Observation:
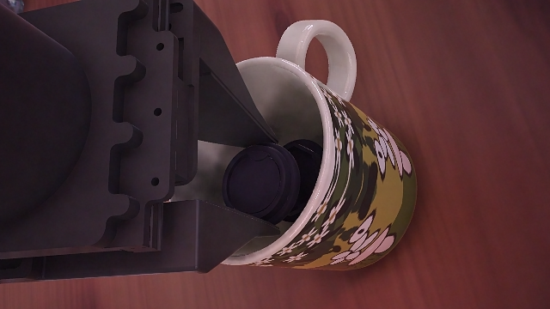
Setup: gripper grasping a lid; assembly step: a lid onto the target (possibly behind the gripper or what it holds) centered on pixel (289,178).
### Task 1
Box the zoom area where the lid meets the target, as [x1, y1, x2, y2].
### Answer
[200, 110, 350, 260]
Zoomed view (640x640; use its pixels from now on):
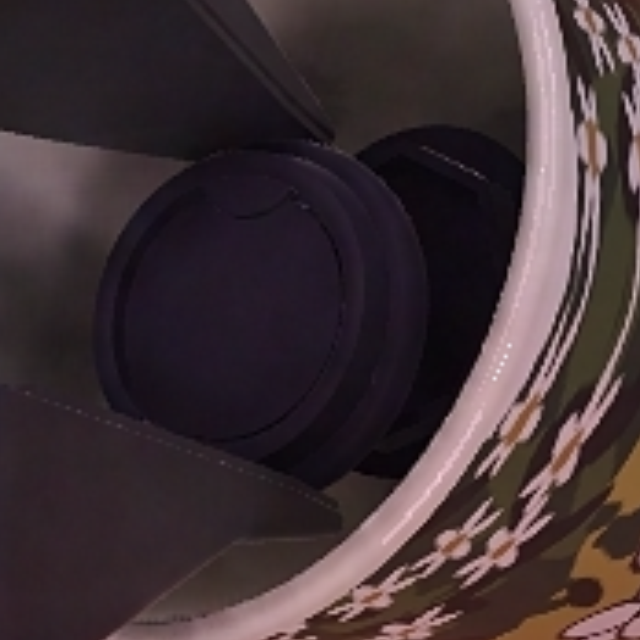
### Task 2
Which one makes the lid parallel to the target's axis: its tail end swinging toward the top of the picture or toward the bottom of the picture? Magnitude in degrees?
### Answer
Down, 1.9°
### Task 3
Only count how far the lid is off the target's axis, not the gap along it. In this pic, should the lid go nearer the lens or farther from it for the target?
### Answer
Nearer
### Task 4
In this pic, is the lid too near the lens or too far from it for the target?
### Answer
Too far
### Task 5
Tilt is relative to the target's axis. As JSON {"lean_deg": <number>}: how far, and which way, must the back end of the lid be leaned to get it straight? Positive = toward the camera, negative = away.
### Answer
{"lean_deg": -5.6}
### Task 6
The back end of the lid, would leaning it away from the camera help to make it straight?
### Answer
Yes
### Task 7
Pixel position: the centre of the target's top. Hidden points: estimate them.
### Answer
(382, 292)
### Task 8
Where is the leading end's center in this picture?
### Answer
(265, 324)
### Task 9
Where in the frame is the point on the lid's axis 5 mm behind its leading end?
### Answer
(236, 313)
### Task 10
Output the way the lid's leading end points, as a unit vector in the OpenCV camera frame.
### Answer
[0.53, 0.24, 0.81]
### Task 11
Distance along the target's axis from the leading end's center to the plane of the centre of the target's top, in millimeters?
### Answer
10.0 mm
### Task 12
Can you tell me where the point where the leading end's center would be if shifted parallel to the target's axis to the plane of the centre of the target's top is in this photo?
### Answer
(330, 344)
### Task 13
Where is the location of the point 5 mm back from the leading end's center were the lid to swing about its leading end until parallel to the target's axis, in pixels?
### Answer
(232, 314)
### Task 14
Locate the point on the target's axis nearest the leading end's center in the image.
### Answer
(318, 270)
